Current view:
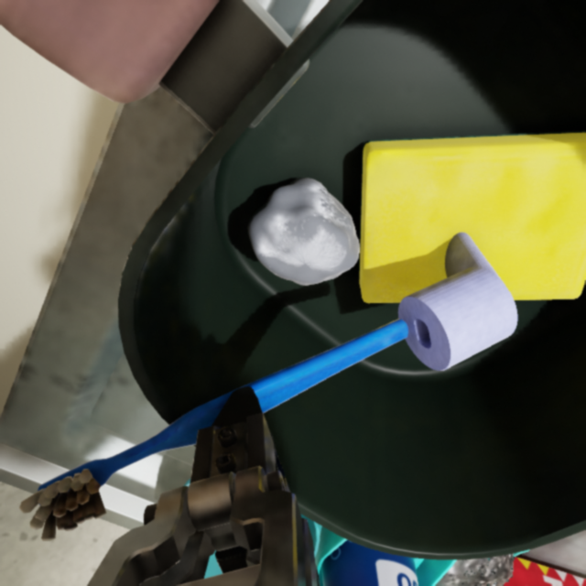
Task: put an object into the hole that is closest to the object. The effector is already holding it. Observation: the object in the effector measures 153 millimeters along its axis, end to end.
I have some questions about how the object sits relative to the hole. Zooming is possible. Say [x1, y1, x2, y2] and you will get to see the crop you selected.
[330, 270, 450, 390]
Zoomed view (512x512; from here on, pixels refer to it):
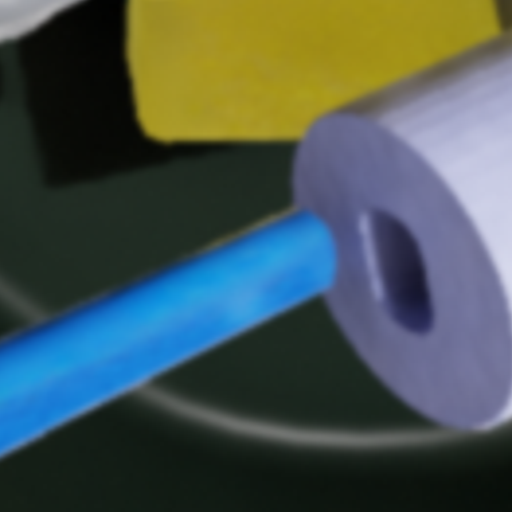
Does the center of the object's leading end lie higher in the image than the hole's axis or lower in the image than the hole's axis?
Higher
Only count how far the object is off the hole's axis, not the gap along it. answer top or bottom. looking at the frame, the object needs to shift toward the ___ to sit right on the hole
bottom
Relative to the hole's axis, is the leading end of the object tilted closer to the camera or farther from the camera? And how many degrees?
0.8° farther
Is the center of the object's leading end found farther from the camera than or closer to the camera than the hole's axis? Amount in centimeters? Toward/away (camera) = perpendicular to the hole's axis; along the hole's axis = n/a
0.5 cm farther
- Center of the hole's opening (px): (397, 271)
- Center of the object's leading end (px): (324, 241)
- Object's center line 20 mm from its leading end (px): (159, 321)
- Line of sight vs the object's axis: 61.8°
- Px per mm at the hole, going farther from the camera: 5.0
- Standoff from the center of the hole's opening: 0.3 cm
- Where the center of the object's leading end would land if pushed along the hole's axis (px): (346, 231)
